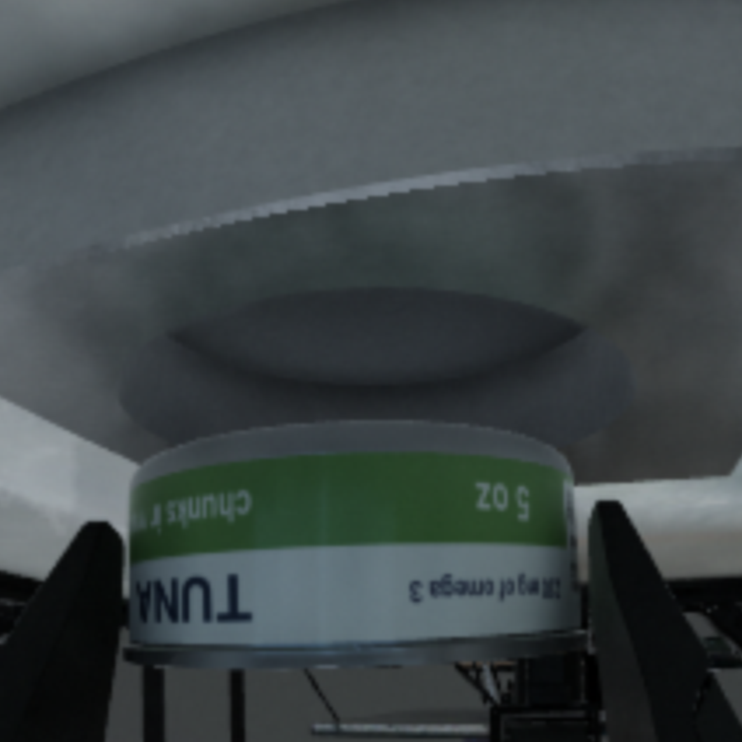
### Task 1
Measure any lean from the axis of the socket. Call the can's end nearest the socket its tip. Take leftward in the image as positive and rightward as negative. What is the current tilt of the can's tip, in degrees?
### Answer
2°
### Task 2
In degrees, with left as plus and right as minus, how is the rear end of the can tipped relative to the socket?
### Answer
-2°
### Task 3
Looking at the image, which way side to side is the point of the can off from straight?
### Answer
Left
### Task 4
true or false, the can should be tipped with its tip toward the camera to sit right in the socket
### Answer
false
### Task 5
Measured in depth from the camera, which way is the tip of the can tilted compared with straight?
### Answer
Toward the camera
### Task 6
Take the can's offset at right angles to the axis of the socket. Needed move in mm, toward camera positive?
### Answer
21 mm
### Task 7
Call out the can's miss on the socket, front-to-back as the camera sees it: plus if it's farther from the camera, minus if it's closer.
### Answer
+21 mm
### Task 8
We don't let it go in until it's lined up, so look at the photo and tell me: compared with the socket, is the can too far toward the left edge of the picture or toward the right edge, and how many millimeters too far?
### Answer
Toward the left edge, 5 mm
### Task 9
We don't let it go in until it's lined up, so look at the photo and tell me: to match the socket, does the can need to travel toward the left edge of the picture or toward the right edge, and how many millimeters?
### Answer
Toward the right edge, 5 mm
